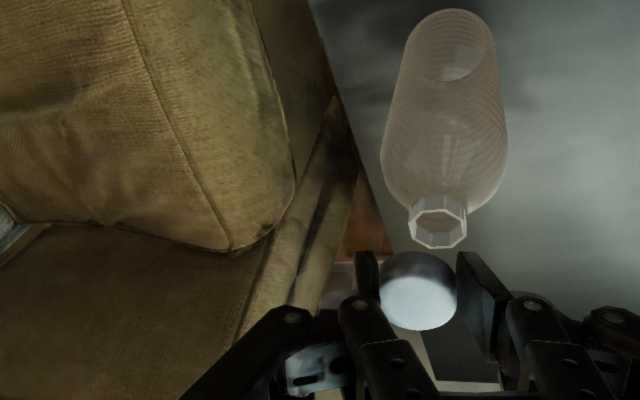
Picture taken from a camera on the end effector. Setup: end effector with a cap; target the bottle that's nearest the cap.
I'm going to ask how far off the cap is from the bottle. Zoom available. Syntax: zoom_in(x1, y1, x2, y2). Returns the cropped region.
zoom_in(340, 190, 500, 350)
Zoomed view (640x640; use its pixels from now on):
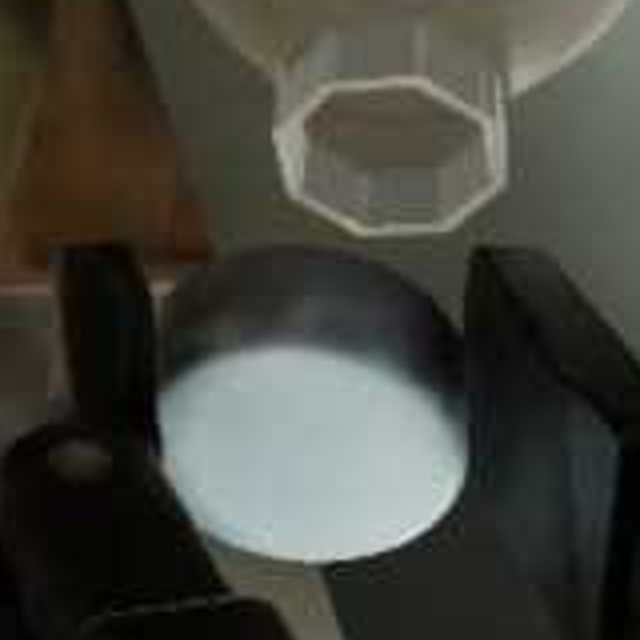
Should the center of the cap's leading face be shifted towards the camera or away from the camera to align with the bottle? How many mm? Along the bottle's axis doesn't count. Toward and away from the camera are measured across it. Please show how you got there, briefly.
Leading end at [303, 360], bottle at [388, 159]
Gap along the axis ≈ 26.7 mm
Pushed straight on, it lands at [320, 167]
Its miss has a component of 13.3 px away from the camera
Scale that way ≈ 6.68 px/mm
Offset = 13.3 / 6.68 = 2.0 mm
So: 2.0 mm towards
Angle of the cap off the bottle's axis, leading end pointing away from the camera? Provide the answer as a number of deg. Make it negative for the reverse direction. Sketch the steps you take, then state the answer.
Leading end at [303, 360]
10 mm back along its center line: [297, 435]
If it were straight, that would be at [296, 443]
The difference has a component of 7.6 px towards the camera
At about 6.64 px/mm, that's 7.6 / 6.64 = 1.1 mm
Its tail end leans asin(1.1 / 10) = 6° that way, so its leading end points away from the camera
So: +6
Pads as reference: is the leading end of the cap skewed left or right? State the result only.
right
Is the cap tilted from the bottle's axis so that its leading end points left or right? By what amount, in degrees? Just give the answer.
1 degree left
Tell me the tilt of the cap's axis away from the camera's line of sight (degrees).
44
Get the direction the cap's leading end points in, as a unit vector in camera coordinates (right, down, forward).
[0.23, -0.55, 0.80]
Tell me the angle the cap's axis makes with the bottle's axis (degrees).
7
